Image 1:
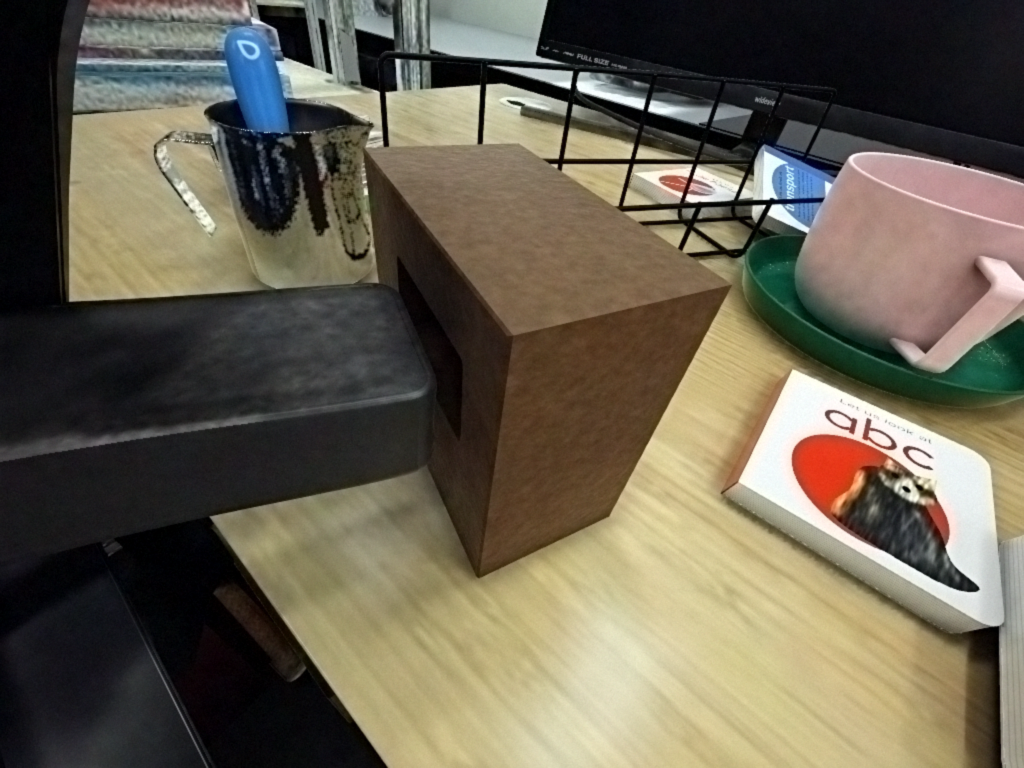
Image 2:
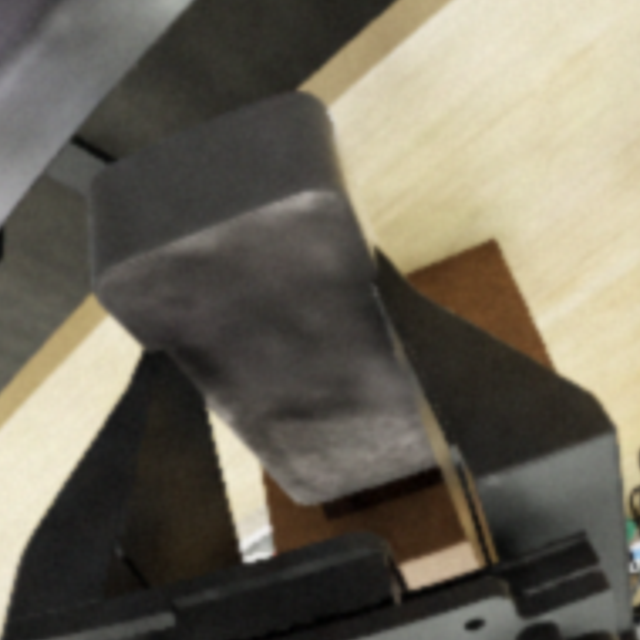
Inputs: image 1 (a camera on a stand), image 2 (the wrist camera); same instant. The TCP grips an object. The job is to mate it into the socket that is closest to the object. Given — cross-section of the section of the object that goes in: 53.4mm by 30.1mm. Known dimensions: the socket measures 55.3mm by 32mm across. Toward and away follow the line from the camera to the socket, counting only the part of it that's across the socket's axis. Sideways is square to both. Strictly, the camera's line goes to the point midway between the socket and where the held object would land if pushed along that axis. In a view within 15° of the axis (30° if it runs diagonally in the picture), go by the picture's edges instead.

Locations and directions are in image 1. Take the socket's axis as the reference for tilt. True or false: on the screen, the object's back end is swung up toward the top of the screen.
True
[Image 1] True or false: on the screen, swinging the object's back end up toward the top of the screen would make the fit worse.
True
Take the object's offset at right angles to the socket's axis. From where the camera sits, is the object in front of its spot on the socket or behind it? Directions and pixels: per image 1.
in front
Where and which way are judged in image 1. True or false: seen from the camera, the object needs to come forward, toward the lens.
False
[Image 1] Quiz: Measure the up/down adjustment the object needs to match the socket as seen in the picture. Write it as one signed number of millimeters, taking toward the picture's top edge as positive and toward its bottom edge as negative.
+7 mm
